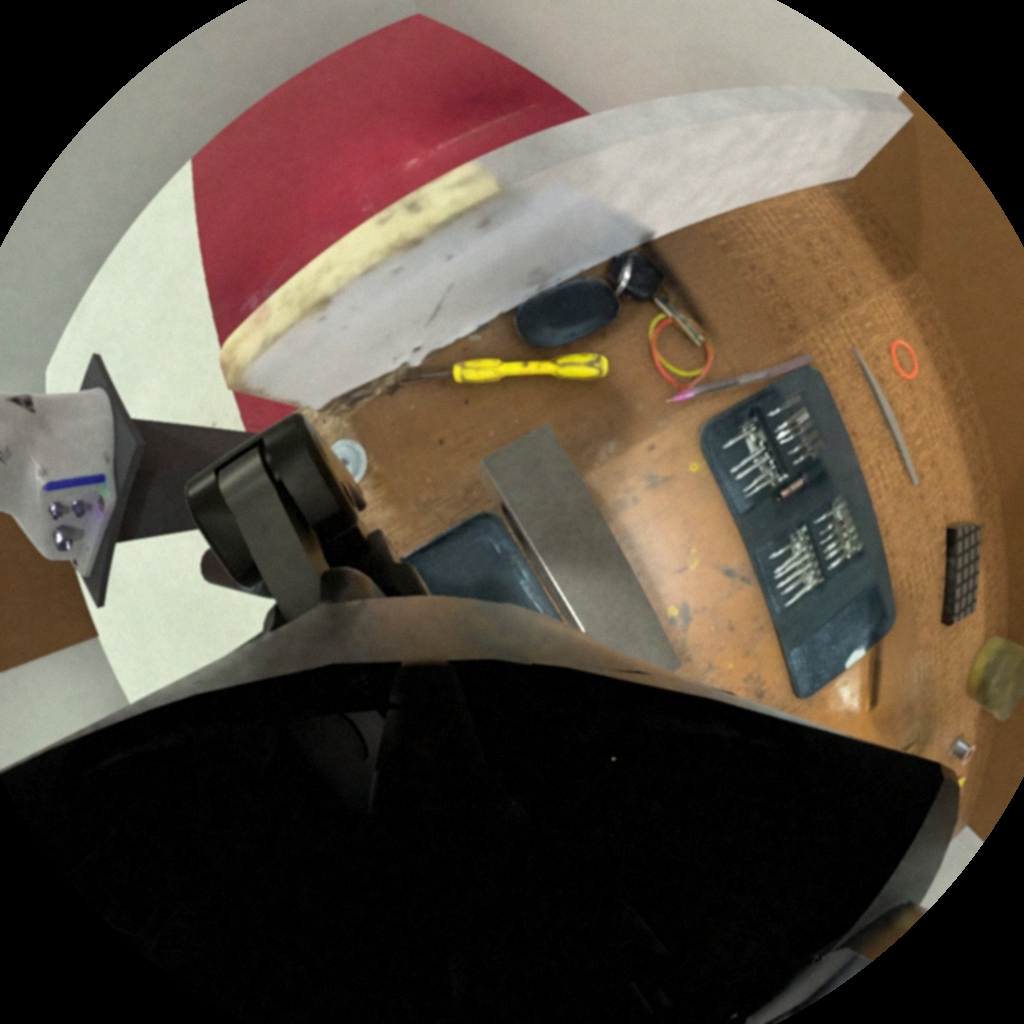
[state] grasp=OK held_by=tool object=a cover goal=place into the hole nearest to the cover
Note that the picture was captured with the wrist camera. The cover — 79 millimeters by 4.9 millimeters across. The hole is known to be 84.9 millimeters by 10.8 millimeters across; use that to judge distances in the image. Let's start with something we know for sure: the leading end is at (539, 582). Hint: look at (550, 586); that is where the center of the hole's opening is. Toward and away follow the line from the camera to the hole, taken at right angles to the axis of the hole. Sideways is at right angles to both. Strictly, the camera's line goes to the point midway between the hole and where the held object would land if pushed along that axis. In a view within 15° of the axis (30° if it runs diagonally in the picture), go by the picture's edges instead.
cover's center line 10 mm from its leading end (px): (519, 595)
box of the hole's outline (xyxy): [500, 504, 599, 663]
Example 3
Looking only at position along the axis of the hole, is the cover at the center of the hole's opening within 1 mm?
no
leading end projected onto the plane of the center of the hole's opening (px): (545, 577)
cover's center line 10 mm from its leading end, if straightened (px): (519, 595)
